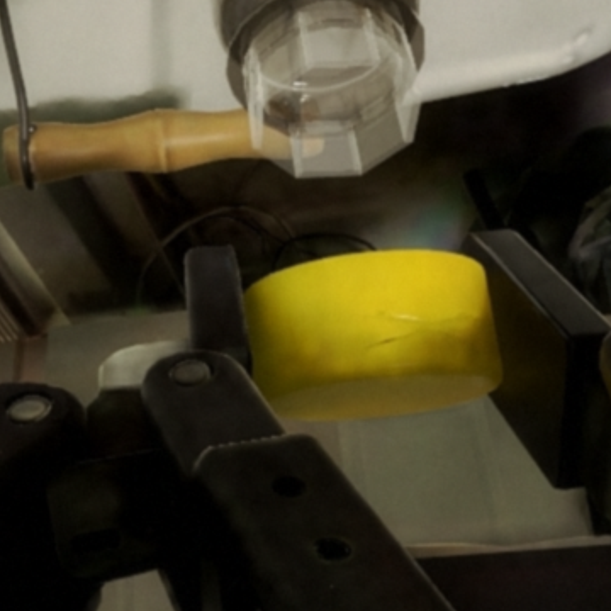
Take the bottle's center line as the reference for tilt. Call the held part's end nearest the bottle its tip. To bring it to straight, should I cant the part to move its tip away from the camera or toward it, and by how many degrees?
Tip away from the camera, 20°
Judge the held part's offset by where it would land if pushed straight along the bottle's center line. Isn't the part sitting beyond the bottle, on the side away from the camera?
No
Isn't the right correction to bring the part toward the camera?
No
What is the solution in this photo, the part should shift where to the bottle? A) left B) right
B
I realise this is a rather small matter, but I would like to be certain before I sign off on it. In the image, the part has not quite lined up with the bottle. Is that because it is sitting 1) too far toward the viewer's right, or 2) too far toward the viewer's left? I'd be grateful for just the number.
2
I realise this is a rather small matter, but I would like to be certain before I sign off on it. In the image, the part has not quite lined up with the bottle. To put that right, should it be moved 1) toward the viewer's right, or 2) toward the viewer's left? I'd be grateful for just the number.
1
